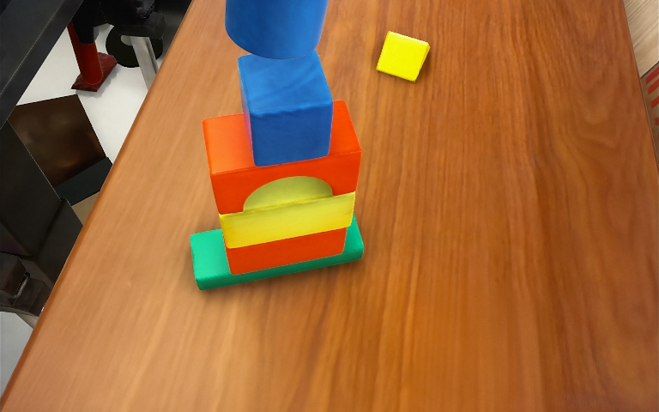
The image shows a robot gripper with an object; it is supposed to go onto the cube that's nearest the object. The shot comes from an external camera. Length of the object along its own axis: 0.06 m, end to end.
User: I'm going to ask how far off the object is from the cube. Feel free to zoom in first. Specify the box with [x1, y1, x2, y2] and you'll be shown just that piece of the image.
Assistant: [170, 0, 390, 220]
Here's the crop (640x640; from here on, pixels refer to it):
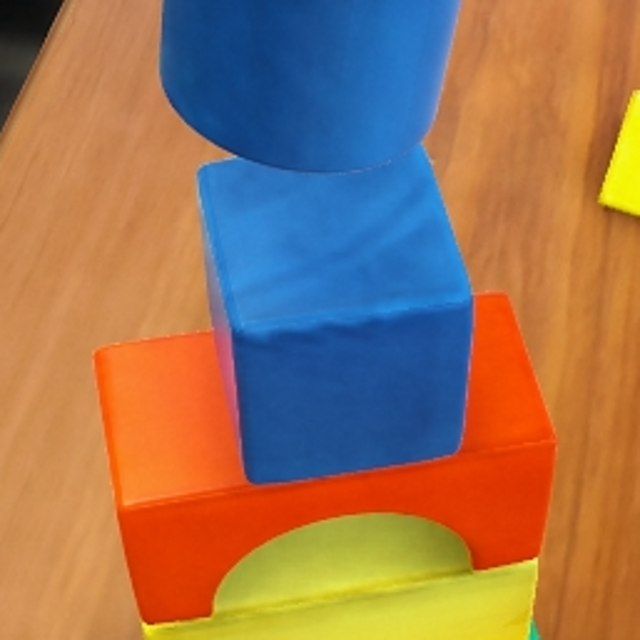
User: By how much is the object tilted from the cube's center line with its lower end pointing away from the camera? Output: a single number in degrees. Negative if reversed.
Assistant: -4
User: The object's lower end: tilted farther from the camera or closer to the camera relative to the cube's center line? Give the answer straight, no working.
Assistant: closer
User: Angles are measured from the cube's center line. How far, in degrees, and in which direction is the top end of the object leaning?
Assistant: 8° to the right
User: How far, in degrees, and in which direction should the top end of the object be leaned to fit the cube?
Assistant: 8° to the left
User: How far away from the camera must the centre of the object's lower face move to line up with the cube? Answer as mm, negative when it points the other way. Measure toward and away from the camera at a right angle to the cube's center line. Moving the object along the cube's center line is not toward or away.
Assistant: 2
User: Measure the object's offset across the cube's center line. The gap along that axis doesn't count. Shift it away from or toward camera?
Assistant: Away
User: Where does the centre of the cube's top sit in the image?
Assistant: [331, 225]
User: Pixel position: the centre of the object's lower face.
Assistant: [299, 89]
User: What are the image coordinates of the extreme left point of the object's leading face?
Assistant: [158, 73]
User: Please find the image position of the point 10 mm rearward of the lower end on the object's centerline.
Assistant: [310, 7]
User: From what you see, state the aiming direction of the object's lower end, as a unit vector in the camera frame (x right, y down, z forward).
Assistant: [-0.19, 0.60, 0.78]
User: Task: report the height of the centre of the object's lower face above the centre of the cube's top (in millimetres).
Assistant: 22 mm
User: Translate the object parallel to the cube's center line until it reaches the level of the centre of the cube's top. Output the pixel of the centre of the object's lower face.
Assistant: [306, 237]
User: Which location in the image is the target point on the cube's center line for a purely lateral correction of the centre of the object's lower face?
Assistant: [327, 77]
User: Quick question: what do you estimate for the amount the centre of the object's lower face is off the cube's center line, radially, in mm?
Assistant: 4 mm
